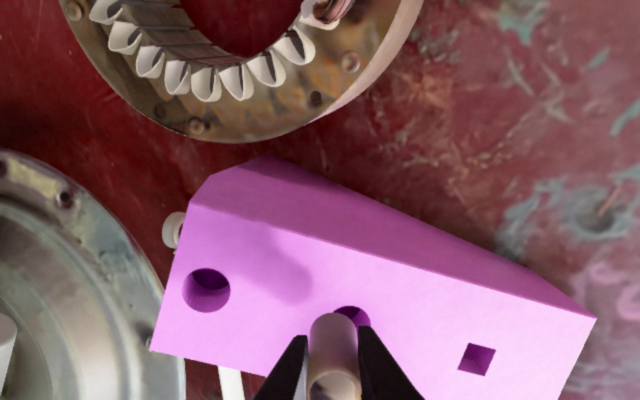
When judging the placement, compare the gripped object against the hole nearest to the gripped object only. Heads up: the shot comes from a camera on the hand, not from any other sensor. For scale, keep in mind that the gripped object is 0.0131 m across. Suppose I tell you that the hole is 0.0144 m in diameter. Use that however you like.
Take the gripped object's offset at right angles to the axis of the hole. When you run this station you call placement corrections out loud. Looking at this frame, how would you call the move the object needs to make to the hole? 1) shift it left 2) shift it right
2

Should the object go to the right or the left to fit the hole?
It should go to the right.

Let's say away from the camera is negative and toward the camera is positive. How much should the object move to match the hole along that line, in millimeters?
-7.1 mm

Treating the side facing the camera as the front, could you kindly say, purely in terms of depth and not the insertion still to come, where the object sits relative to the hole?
In front of it

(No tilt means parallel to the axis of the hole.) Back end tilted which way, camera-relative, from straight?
Toward the camera.

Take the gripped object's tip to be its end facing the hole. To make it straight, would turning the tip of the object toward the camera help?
Yes

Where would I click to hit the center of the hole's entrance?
(348, 326)

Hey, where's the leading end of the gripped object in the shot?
(333, 333)

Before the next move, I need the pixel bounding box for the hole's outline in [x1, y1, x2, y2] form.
[325, 305, 370, 347]

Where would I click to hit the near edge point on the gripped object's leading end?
(327, 312)

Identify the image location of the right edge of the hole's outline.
(370, 320)

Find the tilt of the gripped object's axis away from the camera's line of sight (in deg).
30 degrees

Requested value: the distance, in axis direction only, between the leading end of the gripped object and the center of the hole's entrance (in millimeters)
13.4 mm

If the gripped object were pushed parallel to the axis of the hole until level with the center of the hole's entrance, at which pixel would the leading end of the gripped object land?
(328, 311)
